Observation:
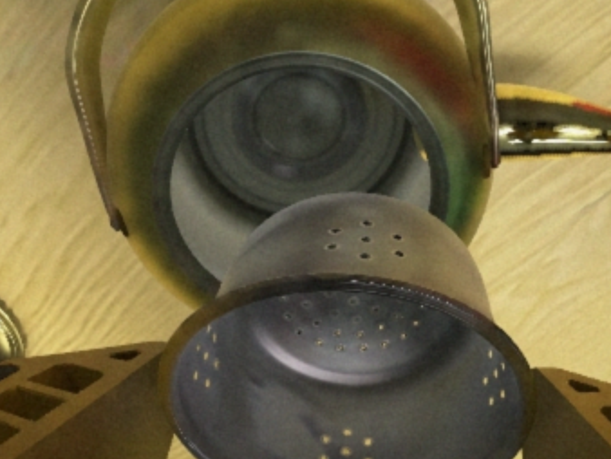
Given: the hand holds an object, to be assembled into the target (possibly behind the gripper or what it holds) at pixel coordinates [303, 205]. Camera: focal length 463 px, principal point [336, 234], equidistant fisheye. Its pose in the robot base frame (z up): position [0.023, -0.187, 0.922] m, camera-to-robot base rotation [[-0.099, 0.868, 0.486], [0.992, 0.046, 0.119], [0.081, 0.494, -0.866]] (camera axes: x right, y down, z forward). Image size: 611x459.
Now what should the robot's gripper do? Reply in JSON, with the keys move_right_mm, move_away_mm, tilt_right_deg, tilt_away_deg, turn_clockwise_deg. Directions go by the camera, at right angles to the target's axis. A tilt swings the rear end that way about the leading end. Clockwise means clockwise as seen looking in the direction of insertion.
{"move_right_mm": -10.3, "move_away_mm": -22.2, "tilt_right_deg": 9, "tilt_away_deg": 1, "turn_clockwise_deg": 0}
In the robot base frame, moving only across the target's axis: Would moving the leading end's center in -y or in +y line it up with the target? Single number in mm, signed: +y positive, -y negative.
-14.5
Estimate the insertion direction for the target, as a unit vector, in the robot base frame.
[0.00, 0.00, -1.00]
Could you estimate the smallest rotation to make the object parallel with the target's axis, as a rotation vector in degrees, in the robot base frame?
[-9, -1, 0]
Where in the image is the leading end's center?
[355, 300]
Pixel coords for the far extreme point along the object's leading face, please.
[362, 378]
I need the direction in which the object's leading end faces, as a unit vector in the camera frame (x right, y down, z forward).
[0.08, -0.49, 0.87]
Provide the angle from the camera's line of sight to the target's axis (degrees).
26
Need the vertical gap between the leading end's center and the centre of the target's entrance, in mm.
14.1
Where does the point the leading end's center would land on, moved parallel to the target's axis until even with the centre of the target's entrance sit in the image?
[349, 269]
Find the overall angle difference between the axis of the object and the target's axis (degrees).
9
